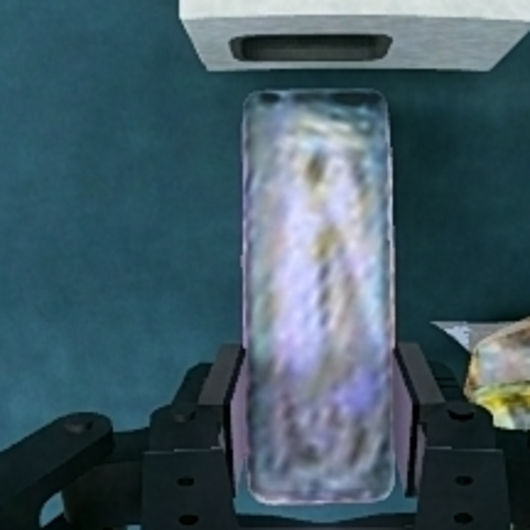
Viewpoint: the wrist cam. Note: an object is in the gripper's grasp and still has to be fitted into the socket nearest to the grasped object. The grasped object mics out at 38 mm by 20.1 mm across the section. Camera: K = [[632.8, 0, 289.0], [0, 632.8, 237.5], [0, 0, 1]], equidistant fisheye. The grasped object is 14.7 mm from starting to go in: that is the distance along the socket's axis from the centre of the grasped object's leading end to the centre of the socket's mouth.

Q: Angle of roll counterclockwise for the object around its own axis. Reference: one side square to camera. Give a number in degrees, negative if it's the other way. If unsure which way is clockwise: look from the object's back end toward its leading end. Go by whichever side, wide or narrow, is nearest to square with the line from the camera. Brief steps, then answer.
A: Across its leading end, its midline runs from (250, 100) to (377, 97)
Square to the camera, that would run from (250, 100) to (377, 97)
So it's rolled about 0°
Answer: 0
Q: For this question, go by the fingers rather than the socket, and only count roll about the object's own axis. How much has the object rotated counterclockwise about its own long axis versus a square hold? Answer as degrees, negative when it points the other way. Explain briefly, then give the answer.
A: Across its leading end, its midline runs from (250, 100) to (377, 97)
Square in the fingers, that would run from (250, 100) to (377, 98)
So it's rolled about 1° counterclockwise
Answer: 1
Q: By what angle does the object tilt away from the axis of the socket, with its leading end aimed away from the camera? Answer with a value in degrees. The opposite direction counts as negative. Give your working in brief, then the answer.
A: If it were straight, the object would be seen about 76° from end-on
It's seen about 65° from end-on
Its back end leans 76 - 65 = 11° toward the camera, so its leading end points away from the camera
Answer: 11
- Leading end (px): (314, 98)
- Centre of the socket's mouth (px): (310, 48)
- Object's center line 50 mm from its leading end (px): (318, 282)
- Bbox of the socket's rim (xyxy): [236, 35, 385, 61]
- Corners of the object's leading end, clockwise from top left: (246, 87), (380, 83), (375, 110), (253, 113)
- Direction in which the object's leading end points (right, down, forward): [-0.01, -0.98, 0.22]
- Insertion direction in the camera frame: [-0.01, -1.00, 0.03]
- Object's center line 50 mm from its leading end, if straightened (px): (317, 284)
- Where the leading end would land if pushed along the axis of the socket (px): (312, 47)
